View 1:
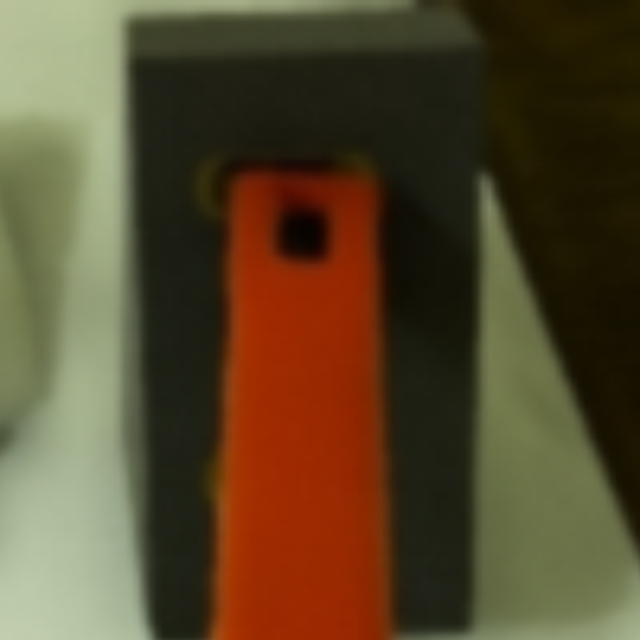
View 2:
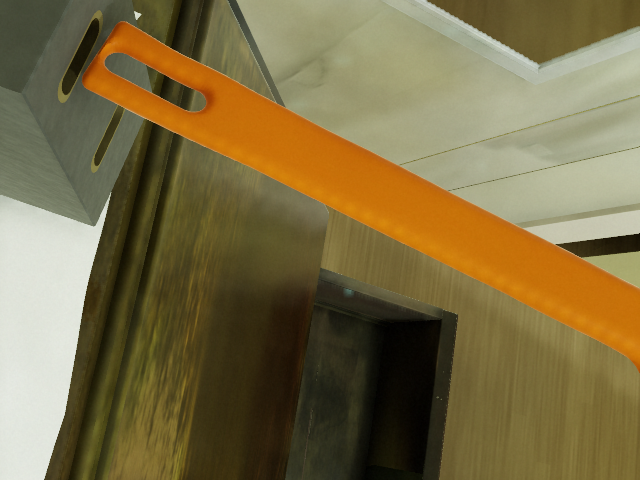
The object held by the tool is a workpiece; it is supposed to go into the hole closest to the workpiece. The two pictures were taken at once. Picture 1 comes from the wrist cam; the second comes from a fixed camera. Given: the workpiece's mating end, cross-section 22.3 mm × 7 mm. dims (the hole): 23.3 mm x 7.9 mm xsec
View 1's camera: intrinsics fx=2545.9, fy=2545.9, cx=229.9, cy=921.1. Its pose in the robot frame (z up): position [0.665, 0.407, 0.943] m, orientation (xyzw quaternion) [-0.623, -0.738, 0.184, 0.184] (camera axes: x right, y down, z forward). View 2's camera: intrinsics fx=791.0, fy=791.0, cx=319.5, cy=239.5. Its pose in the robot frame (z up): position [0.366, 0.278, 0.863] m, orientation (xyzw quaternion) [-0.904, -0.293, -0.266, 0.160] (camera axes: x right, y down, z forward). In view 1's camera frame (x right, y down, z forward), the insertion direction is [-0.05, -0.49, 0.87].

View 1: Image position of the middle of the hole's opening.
(286, 186)
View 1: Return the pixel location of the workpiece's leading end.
(306, 189)
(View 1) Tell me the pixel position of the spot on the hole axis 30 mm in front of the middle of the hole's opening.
(301, 236)
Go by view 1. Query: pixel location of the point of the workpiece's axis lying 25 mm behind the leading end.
(305, 260)
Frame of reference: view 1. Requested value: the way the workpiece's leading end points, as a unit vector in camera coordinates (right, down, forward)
[0.03, -0.63, 0.77]
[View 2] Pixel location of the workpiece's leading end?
(98, 51)
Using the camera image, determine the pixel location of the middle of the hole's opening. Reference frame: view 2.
(81, 56)
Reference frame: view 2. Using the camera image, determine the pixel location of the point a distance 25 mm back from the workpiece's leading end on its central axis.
(183, 95)
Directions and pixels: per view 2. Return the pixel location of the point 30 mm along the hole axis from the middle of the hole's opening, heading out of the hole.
(188, 92)
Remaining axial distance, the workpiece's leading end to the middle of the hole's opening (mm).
3.8 mm
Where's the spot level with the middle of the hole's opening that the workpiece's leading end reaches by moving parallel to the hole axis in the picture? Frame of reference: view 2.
(85, 47)
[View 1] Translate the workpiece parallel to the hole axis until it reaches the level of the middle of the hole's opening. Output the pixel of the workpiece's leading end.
(304, 183)
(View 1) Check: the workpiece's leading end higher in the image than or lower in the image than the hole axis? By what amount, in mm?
0.5 mm higher
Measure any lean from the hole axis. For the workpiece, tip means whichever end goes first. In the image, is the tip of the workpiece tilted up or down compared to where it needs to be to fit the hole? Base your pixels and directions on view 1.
up
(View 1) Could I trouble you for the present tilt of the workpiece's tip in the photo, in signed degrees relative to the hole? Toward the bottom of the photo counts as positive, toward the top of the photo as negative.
-10°
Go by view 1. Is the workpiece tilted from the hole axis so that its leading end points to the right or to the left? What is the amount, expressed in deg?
5° right
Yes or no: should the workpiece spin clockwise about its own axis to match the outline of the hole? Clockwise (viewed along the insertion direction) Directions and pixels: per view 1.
No
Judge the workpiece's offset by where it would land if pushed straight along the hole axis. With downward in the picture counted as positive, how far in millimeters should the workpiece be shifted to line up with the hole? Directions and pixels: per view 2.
+2.7 mm
